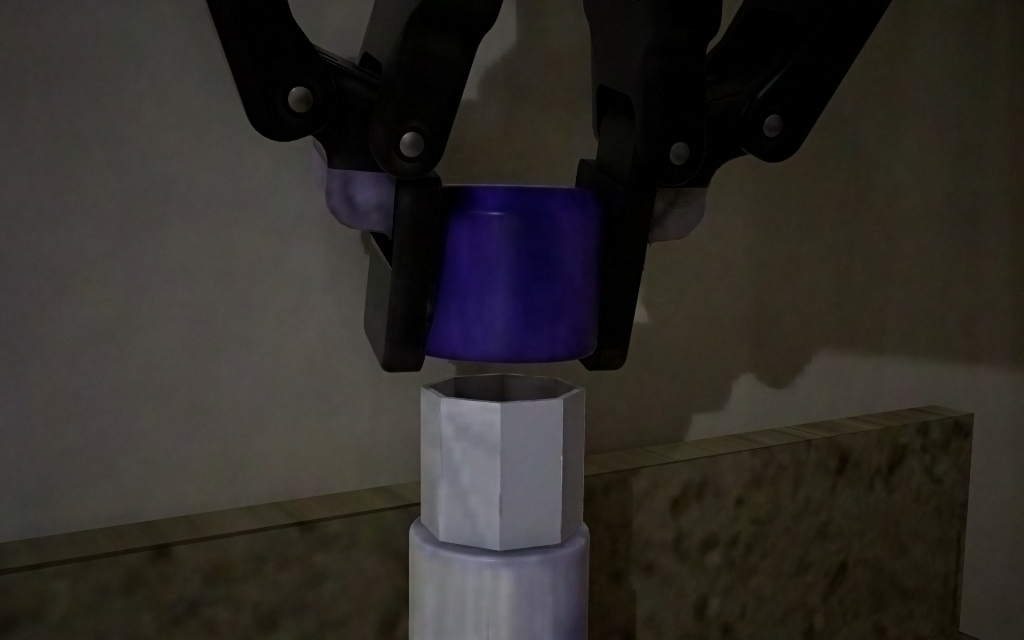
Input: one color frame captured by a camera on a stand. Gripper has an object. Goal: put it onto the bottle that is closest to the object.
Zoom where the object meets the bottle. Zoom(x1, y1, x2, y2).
zoom(350, 160, 700, 510)
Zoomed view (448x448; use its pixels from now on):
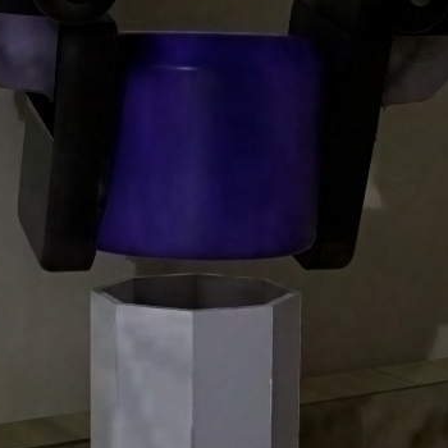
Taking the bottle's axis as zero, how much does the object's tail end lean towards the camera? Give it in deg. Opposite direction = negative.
-1
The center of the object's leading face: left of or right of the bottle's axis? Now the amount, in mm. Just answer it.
Left, 0.2 mm
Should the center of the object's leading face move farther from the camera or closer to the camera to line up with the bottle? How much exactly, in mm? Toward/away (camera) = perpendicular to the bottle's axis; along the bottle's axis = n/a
Farther, 0.3 mm
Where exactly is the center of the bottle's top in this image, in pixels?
(194, 290)
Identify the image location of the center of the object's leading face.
(193, 245)
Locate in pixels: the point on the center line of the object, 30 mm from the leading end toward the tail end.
(198, 42)
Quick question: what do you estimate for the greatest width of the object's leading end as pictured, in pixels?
242 px
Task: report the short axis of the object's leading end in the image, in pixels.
33 px
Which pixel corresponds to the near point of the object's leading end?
(193, 263)
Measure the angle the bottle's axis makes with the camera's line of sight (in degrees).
79°
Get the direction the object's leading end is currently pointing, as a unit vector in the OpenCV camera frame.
[-0.02, 0.99, 0.11]
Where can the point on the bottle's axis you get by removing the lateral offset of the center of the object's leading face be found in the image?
(195, 244)
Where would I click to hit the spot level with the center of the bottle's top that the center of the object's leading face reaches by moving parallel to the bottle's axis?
(193, 291)
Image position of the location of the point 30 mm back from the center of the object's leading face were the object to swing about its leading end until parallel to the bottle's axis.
(195, 42)
